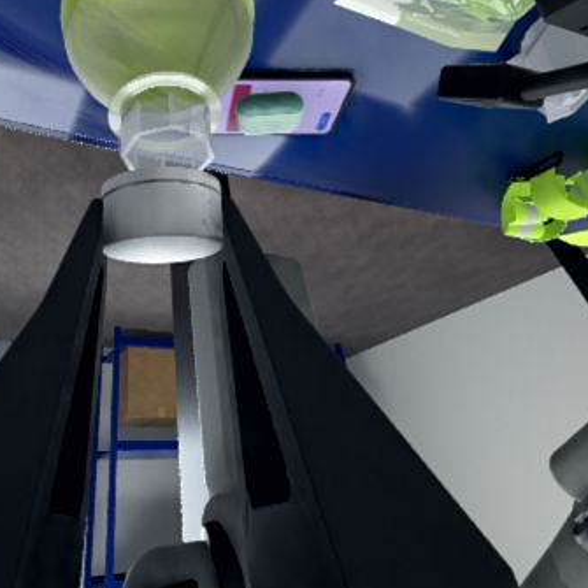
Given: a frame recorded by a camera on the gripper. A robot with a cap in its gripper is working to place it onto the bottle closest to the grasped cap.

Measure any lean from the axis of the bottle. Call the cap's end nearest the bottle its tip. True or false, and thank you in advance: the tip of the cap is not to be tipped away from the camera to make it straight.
False
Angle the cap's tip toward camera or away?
away
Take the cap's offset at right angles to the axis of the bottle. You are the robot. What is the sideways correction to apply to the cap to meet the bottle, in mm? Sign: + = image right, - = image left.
+2 mm
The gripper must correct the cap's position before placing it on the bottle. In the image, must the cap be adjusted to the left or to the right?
To the right
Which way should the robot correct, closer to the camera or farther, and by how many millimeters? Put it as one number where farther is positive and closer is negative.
-7 mm
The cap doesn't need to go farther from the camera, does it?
No, it doesn't.
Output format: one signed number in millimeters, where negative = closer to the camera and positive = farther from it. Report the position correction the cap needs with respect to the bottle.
-7
